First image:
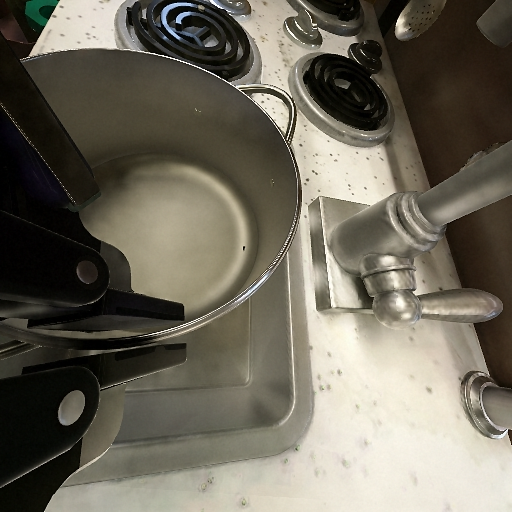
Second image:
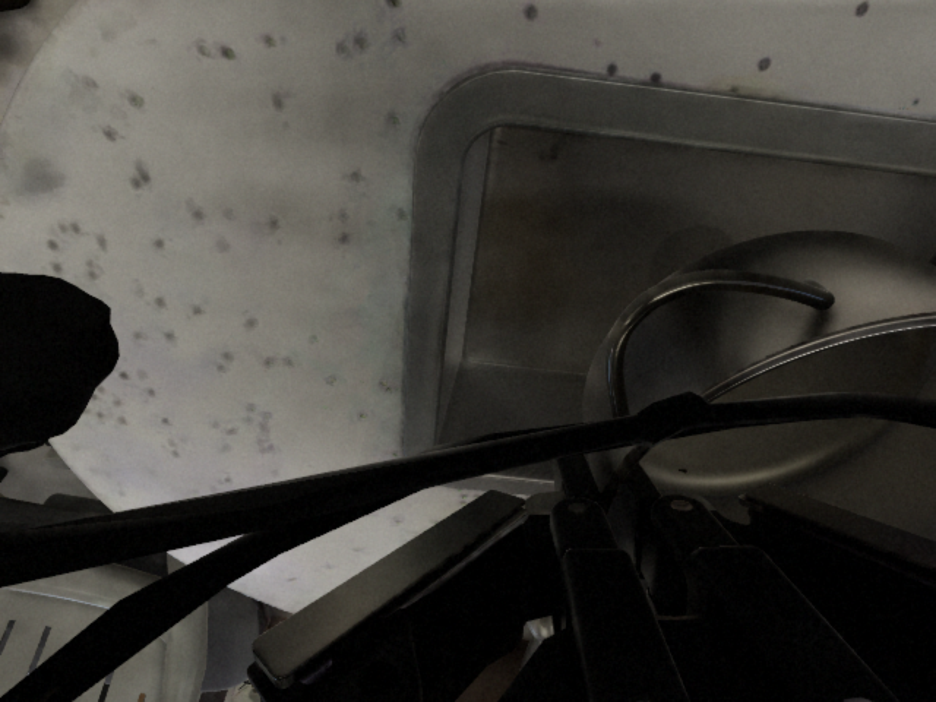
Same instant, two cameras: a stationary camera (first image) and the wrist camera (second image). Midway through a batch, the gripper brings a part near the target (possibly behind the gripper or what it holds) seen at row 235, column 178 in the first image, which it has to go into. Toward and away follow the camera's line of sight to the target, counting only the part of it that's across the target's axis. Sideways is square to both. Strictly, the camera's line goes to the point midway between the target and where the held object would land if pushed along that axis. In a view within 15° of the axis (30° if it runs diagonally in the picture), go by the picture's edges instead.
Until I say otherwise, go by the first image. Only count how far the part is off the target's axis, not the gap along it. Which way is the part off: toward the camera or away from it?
Toward the camera, 2.6 mm.
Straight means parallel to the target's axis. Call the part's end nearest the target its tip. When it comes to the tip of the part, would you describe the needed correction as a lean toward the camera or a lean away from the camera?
Away
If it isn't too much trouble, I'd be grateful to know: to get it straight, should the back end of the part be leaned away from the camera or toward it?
Toward
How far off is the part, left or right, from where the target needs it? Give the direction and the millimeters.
8.3 mm left
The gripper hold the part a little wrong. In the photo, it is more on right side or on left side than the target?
Left side
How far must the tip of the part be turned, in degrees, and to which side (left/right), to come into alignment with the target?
4 degrees, left
